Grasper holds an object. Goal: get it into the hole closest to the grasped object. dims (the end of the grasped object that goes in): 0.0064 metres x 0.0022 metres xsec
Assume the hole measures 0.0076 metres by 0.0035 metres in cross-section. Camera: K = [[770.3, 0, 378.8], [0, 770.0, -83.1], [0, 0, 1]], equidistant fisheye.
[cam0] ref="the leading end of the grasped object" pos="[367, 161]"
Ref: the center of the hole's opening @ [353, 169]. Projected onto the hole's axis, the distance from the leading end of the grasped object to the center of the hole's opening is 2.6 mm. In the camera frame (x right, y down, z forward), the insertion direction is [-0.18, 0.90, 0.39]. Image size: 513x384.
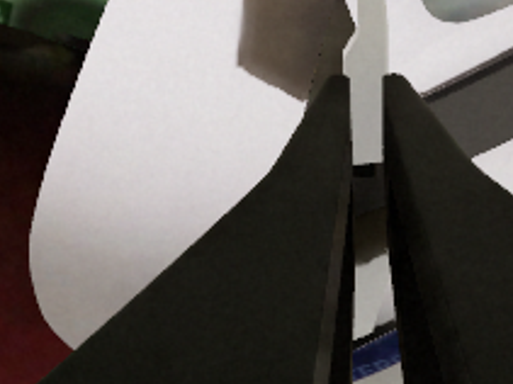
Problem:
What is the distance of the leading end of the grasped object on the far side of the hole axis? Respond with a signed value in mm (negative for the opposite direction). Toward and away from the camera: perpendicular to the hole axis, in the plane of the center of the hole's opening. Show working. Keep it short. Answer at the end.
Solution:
Leading end at [367, 161], hole at [353, 169]
Gap along the axis ≈ 2.6 mm
Pushed straight in, it lands at [365, 173]
Its miss has a component of 1.4 px closer to the camera
Scale that way ≈ 4.15 px/mm
Offset = 1.4 / 4.15 = 0.3 mm
=> -0.3
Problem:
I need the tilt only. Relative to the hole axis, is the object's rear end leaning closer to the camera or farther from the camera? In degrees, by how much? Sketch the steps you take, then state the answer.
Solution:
If it were straight, the object would be seen about 49° from end-on
It's seen about 45° from end-on
Its rear end leans 49 - 45 = 4° closer to the camera, so its leading end points farther from the camera
=> Closer, 4°
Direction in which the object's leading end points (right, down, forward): [0.02, 0.89, 0.45]
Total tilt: 12°
